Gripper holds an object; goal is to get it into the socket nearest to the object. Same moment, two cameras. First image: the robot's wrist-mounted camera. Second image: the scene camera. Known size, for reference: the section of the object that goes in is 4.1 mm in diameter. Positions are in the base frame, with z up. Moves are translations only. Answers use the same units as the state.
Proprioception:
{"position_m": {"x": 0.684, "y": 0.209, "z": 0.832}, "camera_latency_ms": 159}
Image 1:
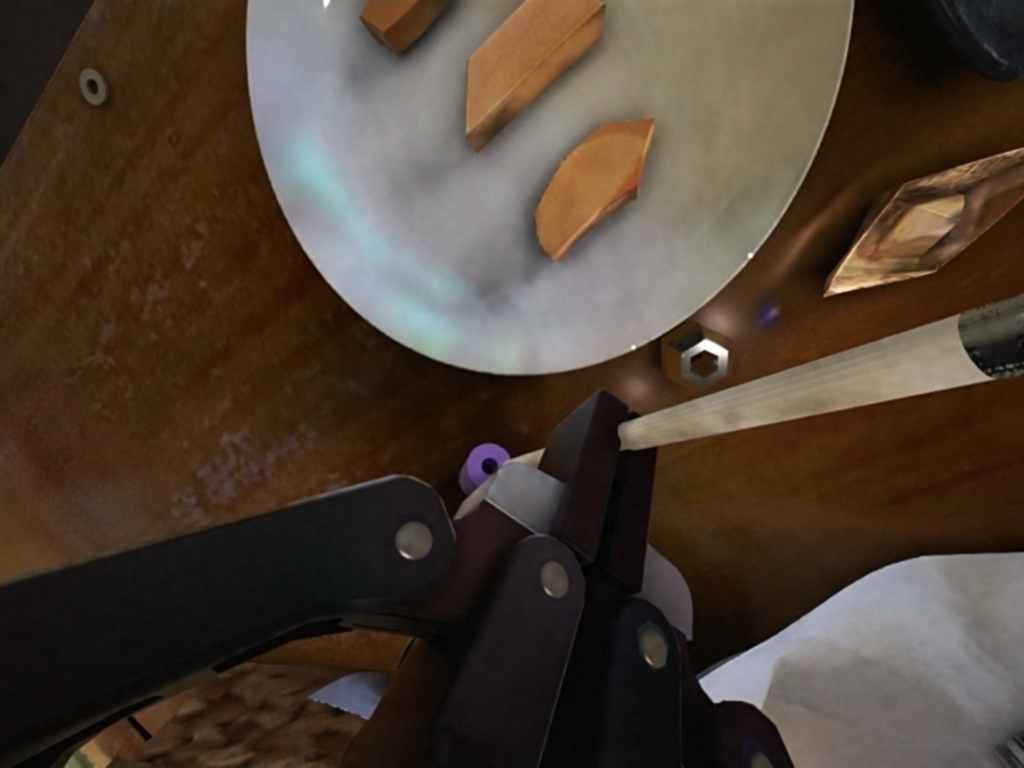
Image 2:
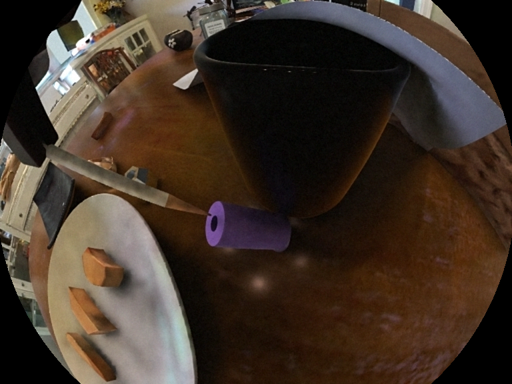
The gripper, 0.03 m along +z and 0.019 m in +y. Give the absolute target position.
{"x": 0.684, "y": 0.228, "z": 0.862}
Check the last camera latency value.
159 ms
